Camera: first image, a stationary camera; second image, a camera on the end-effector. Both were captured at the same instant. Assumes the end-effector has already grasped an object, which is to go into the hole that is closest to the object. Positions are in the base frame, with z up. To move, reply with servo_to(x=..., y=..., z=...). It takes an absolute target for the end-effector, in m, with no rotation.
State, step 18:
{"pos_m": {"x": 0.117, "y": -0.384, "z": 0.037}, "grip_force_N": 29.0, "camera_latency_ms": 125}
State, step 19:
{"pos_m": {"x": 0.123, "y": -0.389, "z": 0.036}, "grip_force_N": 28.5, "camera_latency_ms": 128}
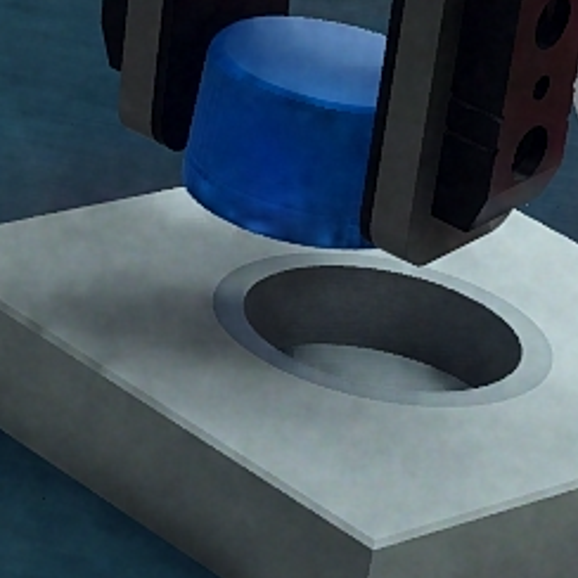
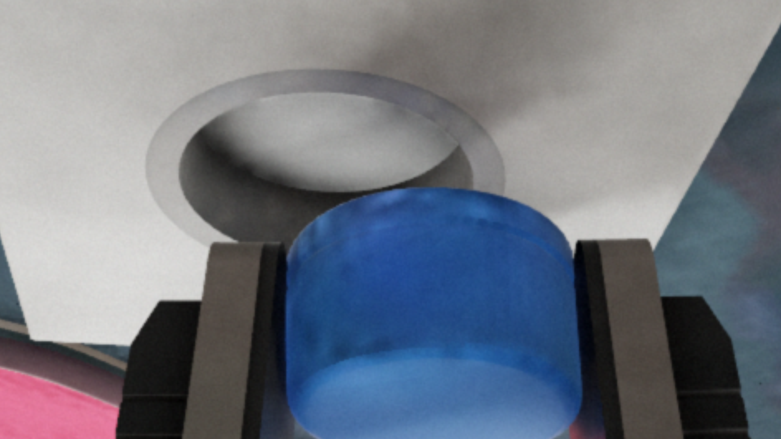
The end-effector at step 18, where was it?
{"x": 0.117, "y": -0.384, "z": 0.037}
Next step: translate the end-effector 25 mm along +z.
servo_to(x=0.123, y=-0.389, z=0.061)
